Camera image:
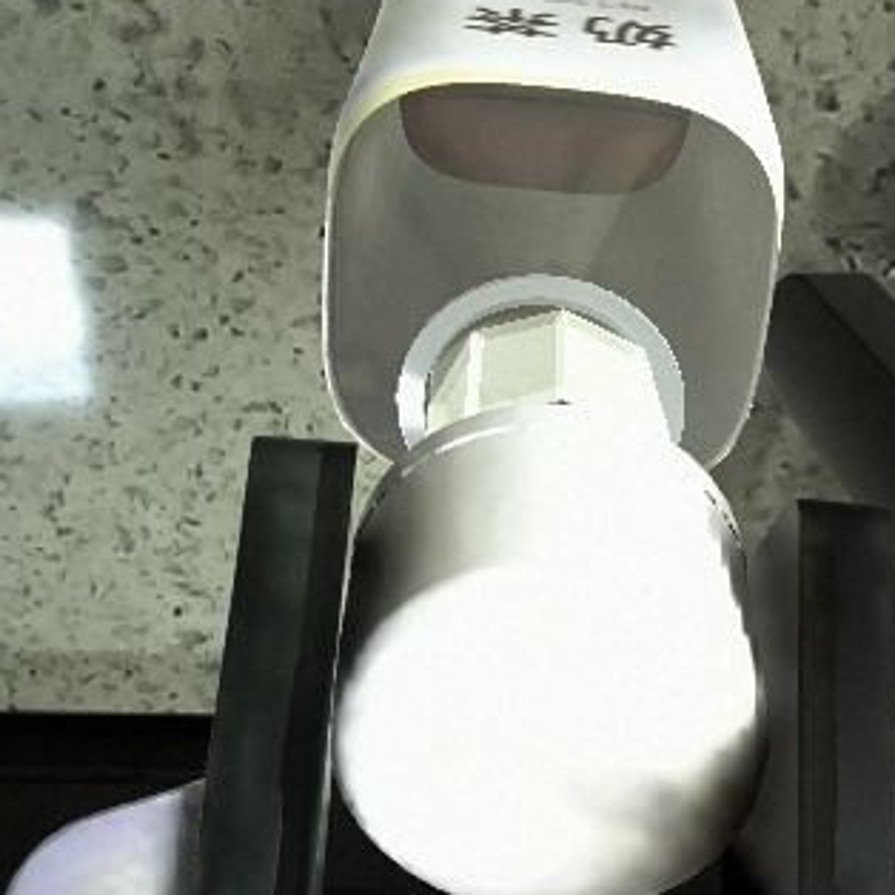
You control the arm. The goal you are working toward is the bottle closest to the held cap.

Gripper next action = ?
Move the held cap 14.6 mm further from the camera. Then guide it straight on.
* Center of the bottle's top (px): (550, 503)
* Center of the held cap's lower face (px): (549, 572)
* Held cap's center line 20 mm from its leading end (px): (550, 733)
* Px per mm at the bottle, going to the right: 9.9
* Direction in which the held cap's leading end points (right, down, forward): [0.01, -0.48, 0.88]
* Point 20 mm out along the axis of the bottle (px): (551, 616)
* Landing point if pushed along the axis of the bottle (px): (546, 375)
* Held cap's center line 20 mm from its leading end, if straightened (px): (551, 730)
